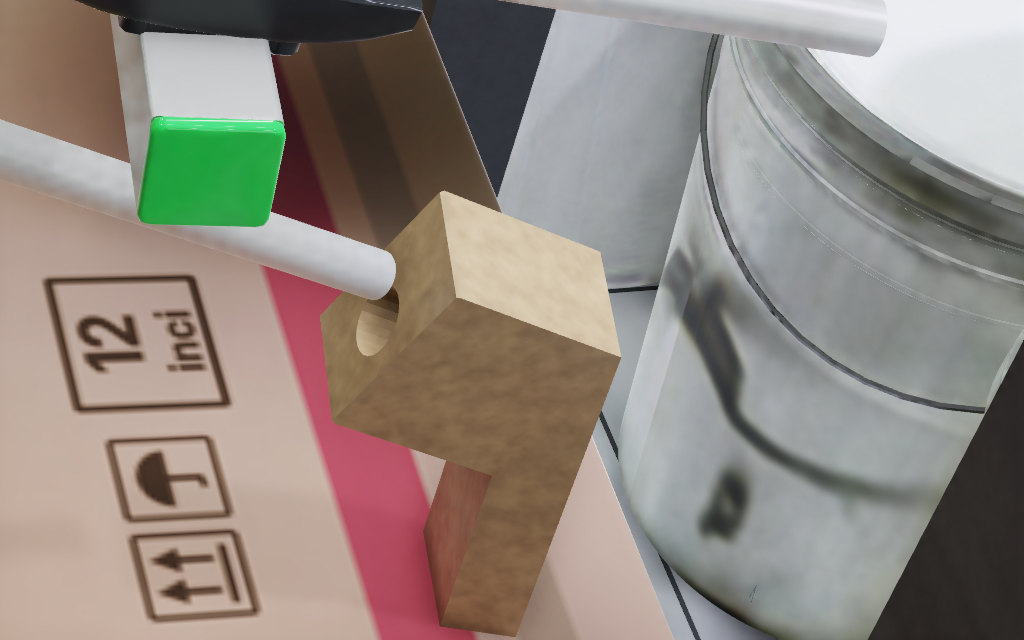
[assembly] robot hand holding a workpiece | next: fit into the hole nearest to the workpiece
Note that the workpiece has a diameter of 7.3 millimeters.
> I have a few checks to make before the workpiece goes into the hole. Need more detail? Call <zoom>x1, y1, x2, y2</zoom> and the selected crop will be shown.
<zoom>160, 100, 520, 460</zoom>
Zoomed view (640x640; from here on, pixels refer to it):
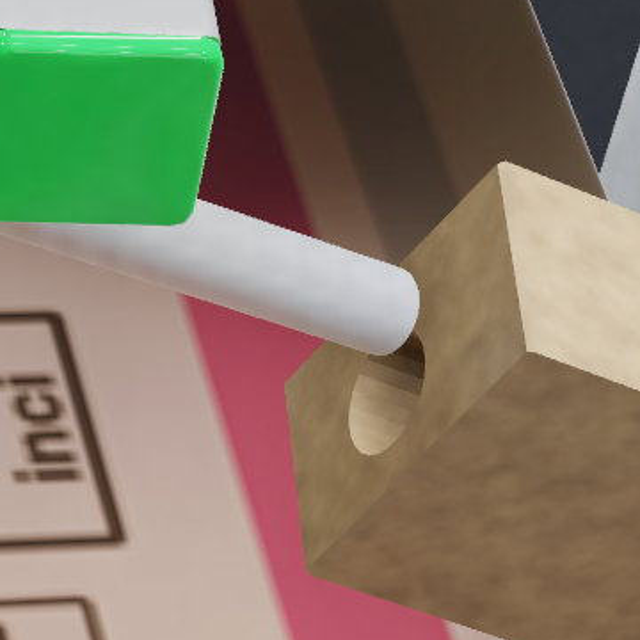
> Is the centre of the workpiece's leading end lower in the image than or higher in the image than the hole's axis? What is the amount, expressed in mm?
Higher, 6.1 mm
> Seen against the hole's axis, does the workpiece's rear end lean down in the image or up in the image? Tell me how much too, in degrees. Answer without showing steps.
Down, 1°
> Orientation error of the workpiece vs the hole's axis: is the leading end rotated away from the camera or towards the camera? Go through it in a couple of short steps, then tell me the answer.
If it were straight, the workpiece would be seen about 61° from end-on
It's seen about 48° from end-on
Its rear end leans 61 - 48 = 13° towards the camera, so its leading end points away from the camera
Answer: Away
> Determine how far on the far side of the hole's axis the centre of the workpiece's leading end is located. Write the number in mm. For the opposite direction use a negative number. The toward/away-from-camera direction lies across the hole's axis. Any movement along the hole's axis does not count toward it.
-6.0
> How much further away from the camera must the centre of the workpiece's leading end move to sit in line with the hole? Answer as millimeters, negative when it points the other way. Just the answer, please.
6.0
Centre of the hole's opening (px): [386, 391]
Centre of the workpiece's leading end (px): [386, 311]
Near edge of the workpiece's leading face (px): [416, 321]
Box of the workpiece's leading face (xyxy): [354, 267, 419, 355]
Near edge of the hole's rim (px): [417, 403]
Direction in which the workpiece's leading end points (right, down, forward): [0.67, 0.22, 0.70]
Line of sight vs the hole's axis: 61°
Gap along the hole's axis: 5.9 mm
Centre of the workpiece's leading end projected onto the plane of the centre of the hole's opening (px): [446, 333]
